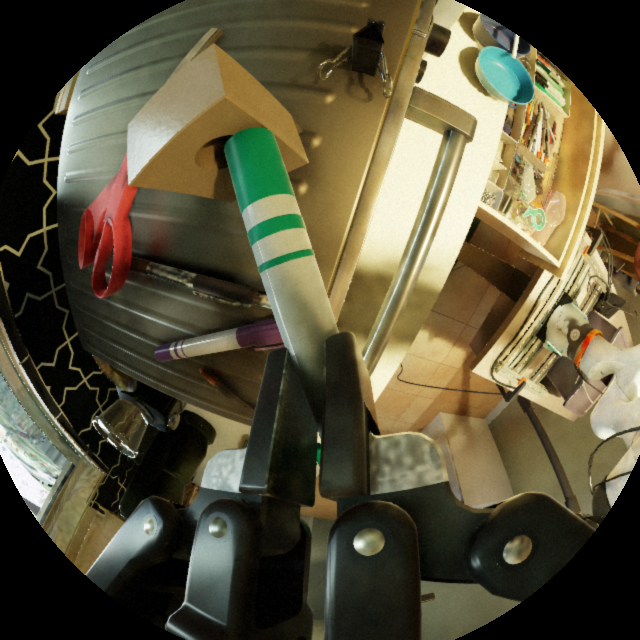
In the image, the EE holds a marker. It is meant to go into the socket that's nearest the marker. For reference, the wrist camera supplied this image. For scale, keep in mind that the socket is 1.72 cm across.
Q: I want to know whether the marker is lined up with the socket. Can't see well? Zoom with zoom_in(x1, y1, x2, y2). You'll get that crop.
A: zoom_in(120, 40, 370, 290)
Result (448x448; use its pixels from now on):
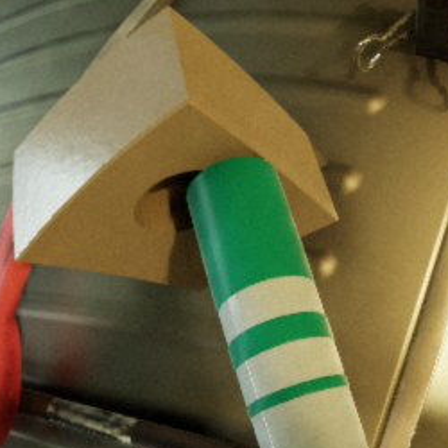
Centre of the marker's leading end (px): (231,184)
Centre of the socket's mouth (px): (186,203)
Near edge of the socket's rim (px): (176,174)
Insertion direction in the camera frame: [-0.29, -0.94, -0.17]
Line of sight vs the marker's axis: 54°
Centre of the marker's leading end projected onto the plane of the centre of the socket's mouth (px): (231,183)
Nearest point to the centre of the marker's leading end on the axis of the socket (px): (186,204)

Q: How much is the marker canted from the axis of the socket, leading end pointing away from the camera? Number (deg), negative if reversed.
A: 1
